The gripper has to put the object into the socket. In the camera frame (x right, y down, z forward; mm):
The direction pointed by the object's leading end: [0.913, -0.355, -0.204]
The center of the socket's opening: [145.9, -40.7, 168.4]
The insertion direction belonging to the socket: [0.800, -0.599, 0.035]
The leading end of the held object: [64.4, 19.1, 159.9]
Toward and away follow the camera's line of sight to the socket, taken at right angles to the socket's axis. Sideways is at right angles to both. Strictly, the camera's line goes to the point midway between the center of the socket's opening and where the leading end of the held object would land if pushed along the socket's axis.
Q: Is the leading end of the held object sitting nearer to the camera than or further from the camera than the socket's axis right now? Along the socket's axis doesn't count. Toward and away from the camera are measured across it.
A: nearer
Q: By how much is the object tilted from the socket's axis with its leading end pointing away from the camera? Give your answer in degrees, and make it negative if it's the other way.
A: -8
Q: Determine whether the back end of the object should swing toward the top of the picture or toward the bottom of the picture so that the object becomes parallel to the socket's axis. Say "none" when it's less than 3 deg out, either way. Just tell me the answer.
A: down
